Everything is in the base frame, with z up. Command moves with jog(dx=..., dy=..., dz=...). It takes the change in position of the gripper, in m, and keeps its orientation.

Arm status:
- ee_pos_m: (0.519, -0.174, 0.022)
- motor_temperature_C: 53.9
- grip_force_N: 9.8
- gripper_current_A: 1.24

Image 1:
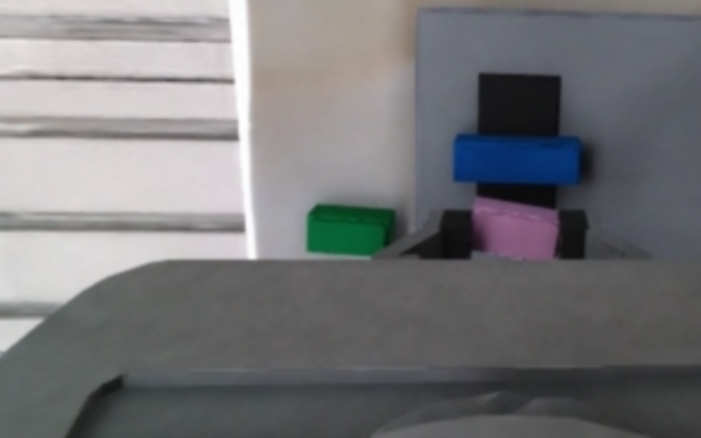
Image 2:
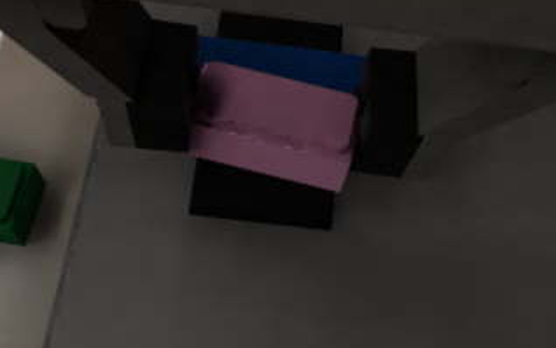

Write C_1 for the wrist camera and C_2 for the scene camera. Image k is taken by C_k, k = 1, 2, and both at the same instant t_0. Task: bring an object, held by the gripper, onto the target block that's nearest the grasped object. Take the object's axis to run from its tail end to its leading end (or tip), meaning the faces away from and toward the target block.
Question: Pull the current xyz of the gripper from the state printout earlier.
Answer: (0.519, -0.174, 0.022)
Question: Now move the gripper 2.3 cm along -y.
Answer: jog(dx=0.000, dy=-0.023, dz=0.000)
